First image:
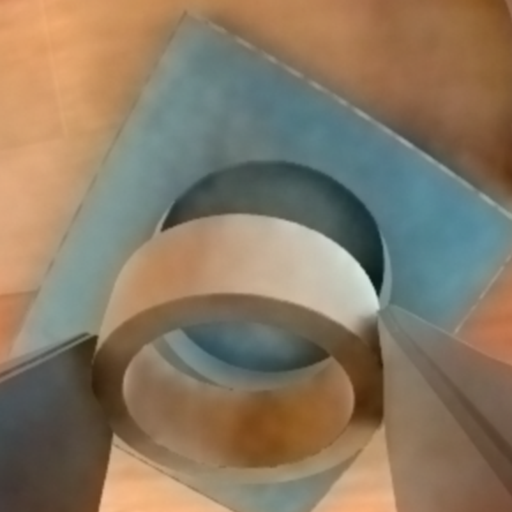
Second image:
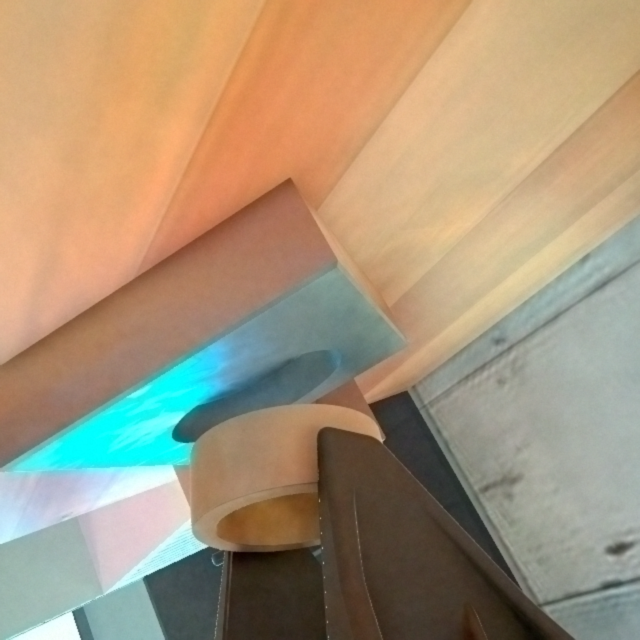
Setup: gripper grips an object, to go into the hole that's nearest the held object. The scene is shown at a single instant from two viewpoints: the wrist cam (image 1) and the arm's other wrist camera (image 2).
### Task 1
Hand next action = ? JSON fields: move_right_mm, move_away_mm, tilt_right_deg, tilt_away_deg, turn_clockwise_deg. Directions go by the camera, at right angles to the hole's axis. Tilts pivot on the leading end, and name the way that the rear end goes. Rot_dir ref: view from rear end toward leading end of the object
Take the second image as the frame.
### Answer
{"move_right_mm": -0.4, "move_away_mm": 3.4, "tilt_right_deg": 17, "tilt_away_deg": 16, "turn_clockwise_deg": 0}
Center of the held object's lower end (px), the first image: [244, 324]
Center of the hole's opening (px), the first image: [267, 283]
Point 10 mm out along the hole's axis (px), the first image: [265, 304]
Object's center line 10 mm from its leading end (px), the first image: [240, 375]
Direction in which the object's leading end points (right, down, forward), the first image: [0.13, -0.70, 0.70]
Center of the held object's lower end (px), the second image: [286, 449]
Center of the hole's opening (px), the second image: [259, 398]
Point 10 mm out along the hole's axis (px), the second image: [279, 439]
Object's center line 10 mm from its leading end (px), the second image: [292, 495]
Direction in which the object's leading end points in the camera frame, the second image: [-0.15, -0.81, 0.57]
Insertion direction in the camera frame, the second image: [-0.45, -0.84, 0.31]
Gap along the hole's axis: 13 mm
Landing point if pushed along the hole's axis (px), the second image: [259, 394]
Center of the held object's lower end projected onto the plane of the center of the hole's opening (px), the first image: [250, 294]

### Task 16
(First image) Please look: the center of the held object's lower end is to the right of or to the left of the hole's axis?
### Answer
Left

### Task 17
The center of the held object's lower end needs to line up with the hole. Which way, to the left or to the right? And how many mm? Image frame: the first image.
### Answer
Right, 3 mm
